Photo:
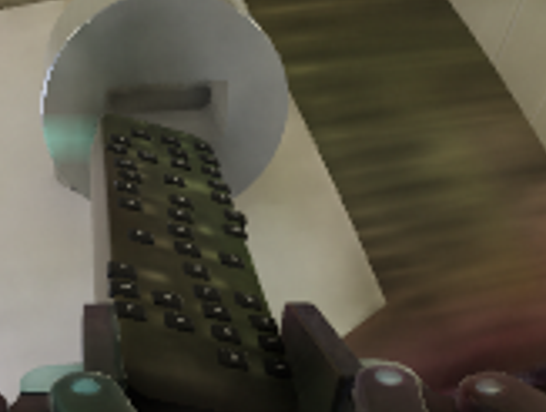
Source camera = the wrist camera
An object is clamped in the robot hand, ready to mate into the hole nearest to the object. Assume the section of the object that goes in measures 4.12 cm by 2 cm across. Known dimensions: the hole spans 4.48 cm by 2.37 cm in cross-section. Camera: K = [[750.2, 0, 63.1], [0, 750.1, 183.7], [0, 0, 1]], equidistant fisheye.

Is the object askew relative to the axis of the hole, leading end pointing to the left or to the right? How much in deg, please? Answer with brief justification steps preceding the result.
Leading end at (147, 144)
50 mm back along its center line: (161, 213)
If it were straight, that would be at (165, 214)
The difference has a component of 3.4 px to the left
At about 3.3 px/mm, that's 3.4 / 3.3 = 1.0 mm
Its back end leans asin(1.0 / 50) = 1° that way, so its leading end points to the right
Answer: right, 1°
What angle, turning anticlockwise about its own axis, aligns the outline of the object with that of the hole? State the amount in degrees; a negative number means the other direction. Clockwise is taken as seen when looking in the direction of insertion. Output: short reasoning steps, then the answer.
Across its leading end, its midline runs from (101, 132) to (191, 156)
Matched to the hole, that would run from (100, 147) to (194, 141)
So it's rolled about 19° clockwise
Answer: 19
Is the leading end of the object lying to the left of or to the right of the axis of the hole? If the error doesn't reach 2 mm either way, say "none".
left
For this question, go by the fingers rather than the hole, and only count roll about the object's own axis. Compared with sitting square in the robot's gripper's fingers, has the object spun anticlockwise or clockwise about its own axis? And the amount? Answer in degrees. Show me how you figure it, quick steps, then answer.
Across its leading end, its midline runs from (101, 132) to (191, 156)
Square in the fingers, that would run from (100, 143) to (194, 145)
So it's rolled about 14° clockwise
Answer: clockwise, 14°
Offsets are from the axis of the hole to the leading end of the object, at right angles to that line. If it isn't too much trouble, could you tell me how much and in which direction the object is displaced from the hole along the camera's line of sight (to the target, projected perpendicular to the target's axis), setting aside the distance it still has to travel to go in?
6.9 mm away from the camera
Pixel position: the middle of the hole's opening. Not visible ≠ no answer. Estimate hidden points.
(167, 113)
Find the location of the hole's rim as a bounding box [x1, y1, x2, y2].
[105, 80, 228, 146]
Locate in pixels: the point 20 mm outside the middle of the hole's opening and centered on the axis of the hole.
(175, 136)
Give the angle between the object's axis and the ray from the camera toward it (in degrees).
25°
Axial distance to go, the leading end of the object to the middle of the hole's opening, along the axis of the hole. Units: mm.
Unclear at this size: roughly 0 to 16 mm. A closer look would settle it.
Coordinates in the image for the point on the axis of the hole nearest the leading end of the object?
(169, 119)
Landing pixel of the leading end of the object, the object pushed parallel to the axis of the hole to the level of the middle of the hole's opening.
(145, 138)
